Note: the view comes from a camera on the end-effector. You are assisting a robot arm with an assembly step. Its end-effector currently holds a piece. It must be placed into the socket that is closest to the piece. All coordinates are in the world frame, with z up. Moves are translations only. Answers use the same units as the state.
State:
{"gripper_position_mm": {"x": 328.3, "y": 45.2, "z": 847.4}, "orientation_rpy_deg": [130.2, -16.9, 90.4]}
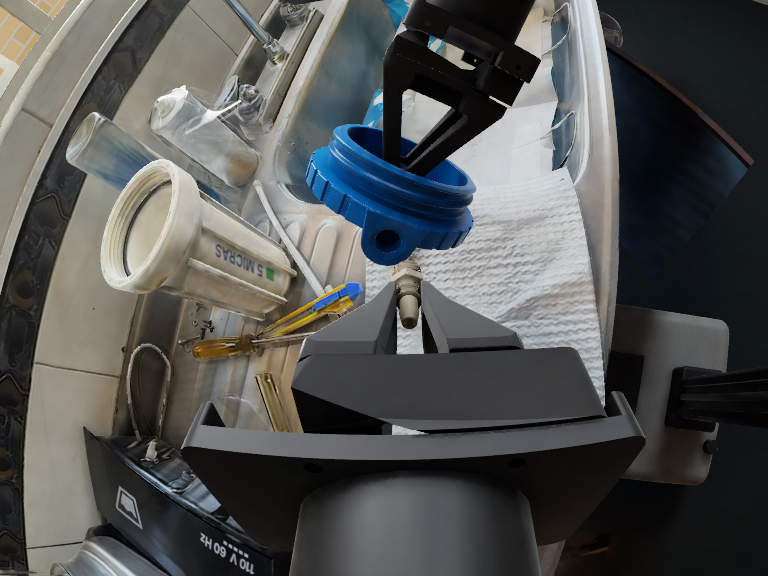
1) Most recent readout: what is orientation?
[130.2, -16.9, 90.4]
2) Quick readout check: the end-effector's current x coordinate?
328.3
